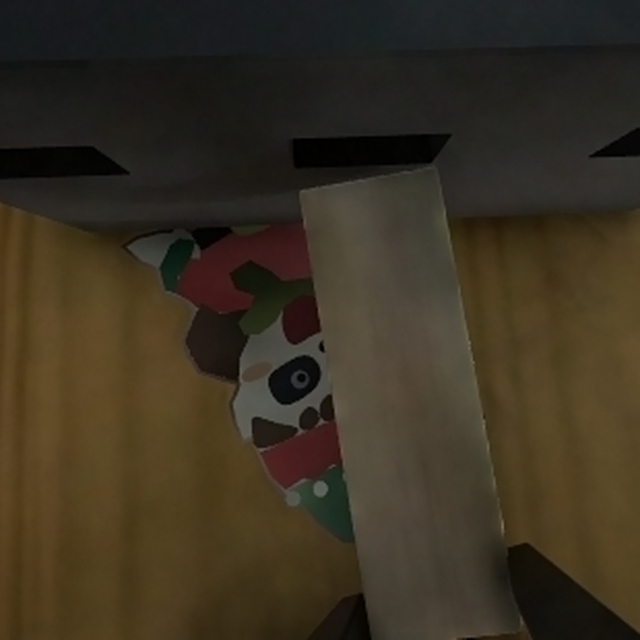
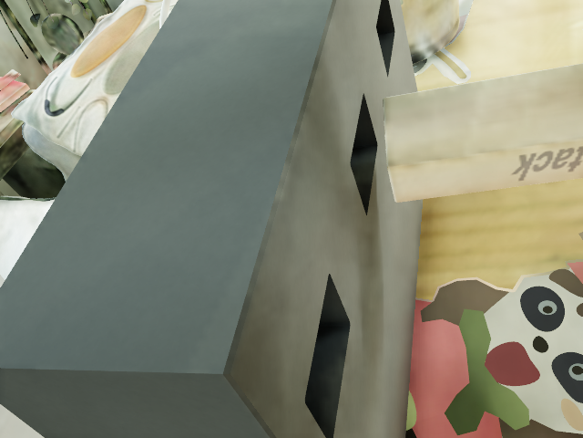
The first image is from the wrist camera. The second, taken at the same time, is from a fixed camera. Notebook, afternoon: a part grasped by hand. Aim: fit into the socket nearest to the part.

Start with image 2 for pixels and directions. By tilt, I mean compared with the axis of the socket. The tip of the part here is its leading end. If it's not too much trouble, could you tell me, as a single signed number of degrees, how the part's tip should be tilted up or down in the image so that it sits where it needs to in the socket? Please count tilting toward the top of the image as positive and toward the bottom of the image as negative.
+3°
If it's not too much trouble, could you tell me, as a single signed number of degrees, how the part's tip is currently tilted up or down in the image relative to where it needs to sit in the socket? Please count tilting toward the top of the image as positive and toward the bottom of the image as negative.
-3°
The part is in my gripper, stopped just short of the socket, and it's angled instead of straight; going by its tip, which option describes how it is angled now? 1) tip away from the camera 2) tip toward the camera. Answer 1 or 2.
2
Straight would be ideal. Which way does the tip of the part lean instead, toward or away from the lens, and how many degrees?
Toward the lens, 7°
